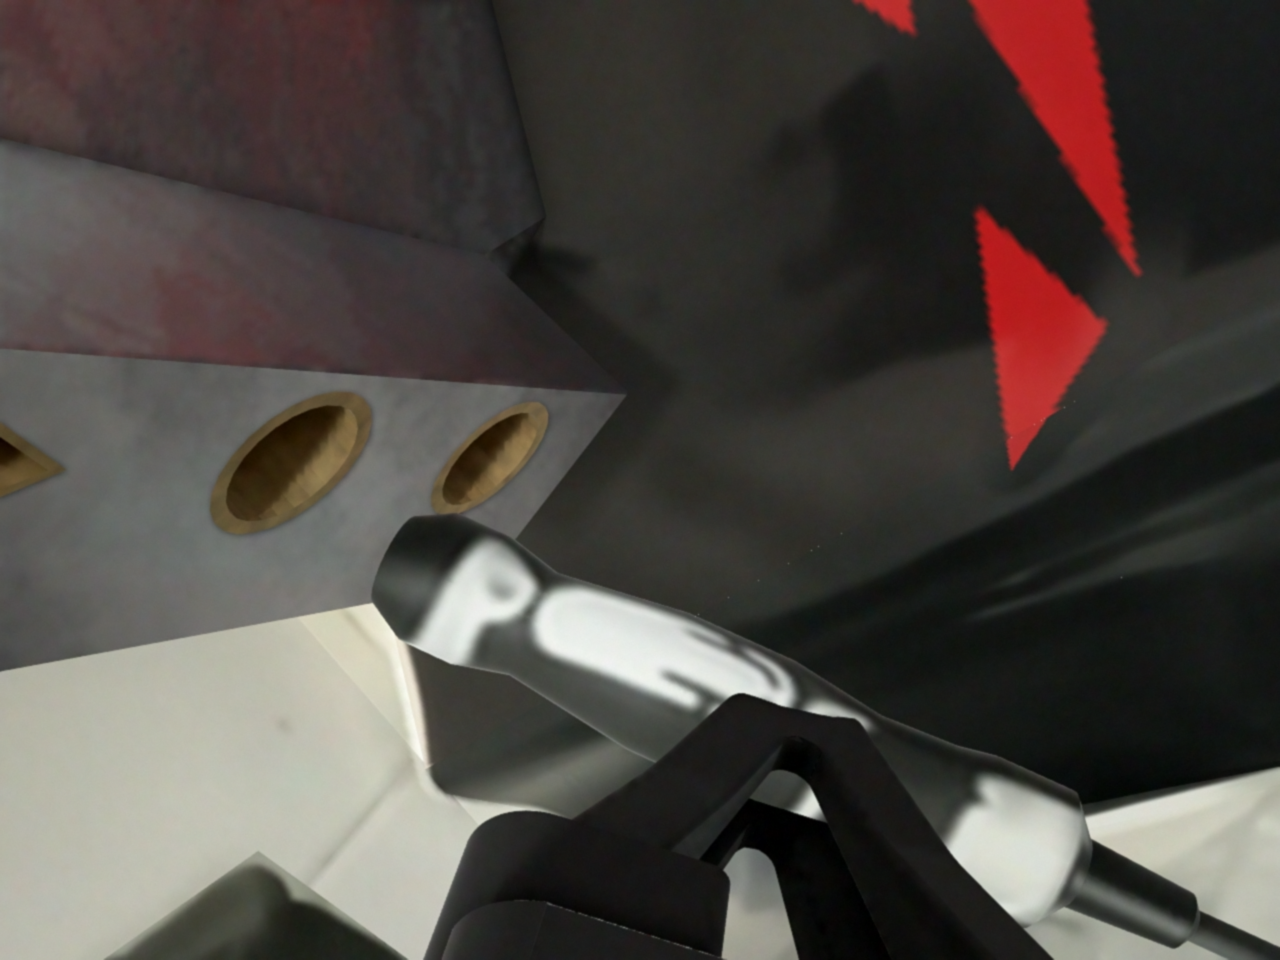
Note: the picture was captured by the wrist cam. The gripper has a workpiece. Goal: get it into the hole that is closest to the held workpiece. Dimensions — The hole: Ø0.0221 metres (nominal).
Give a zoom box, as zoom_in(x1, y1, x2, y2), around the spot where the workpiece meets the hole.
zoom_in(120, 250, 760, 890)
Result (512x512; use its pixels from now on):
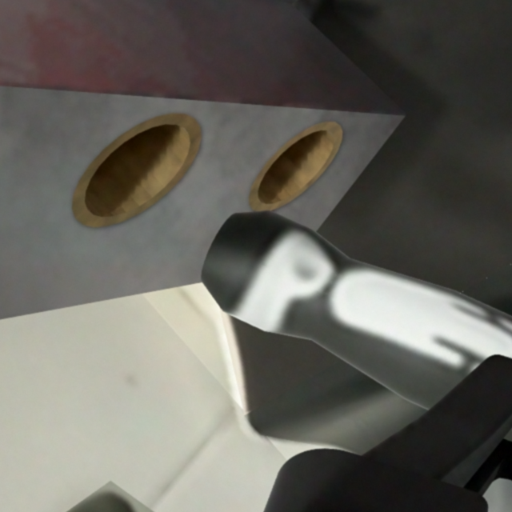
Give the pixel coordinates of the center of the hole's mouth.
(139, 171)
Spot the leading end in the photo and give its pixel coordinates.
(220, 248)
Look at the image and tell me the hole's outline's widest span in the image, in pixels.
127 px
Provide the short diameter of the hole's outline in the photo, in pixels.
61 px
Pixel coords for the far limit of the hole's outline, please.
(158, 192)
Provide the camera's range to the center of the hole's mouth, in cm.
19.0 cm
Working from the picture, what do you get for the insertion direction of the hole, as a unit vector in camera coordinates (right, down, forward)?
[-0.68, -0.67, 0.31]
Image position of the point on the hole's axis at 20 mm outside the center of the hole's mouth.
(207, 248)
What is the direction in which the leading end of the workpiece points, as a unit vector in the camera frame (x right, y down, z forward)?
[-0.91, -0.40, 0.11]
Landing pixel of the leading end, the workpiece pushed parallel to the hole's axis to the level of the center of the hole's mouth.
(159, 180)
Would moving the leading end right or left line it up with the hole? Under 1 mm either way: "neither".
left
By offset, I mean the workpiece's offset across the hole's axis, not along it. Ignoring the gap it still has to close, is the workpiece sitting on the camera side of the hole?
No
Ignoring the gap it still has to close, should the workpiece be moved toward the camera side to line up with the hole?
Yes
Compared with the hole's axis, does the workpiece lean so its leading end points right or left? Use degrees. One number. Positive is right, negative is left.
-22
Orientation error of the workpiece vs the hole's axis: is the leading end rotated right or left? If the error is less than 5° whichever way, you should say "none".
left
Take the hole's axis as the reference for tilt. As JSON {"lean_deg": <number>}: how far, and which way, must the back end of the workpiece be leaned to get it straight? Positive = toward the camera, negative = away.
{"lean_deg": 7}
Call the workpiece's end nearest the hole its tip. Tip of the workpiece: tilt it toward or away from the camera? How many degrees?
Away, 7°
